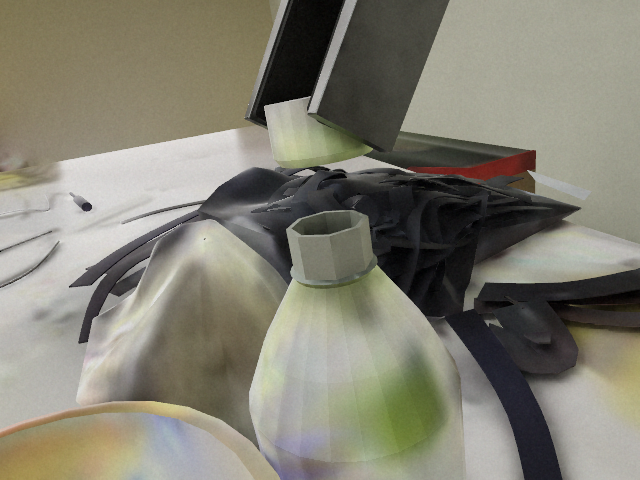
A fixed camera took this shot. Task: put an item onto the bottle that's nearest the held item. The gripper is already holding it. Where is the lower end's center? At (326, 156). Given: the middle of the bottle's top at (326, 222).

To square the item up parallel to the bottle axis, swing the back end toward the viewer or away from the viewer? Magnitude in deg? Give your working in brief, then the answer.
If it were straight, the item would be seen about 80° from end-on
It's seen about 82° from end-on
Its back end leans 82 - 80 = 2° away from the viewer, so its lower end points toward the viewer
Final answer: Toward, 2 degrees
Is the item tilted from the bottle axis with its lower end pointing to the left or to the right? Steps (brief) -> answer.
Lower end at (326, 156)
10 mm back along its center line: (319, 120)
If it were straight, that would be at (321, 120)
The difference has a component of 1.2 px to the left
At about 3.7 px/mm, that's 1.2 / 3.7 = 0.3 mm
Its back end leans asin(0.3 / 10) = 2° that way, so its lower end points to the right
Final answer: Right
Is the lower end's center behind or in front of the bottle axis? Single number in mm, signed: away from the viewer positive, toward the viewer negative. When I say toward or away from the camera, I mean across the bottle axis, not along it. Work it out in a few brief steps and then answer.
Lower end at (326, 156), bottle at (326, 222)
Gap along the axis ≈ 17.8 mm
Pushed straight on, it lands at (335, 217)
Its miss has a component of 3.9 px away from the viewer
Scale that way ≈ 1.07 px/mm
Offset = 3.9 / 1.07 = 3.6 mm
Final answer: 3.6
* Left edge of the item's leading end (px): (277, 166)
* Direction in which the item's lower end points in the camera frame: [0.18, 0.93, 0.32]
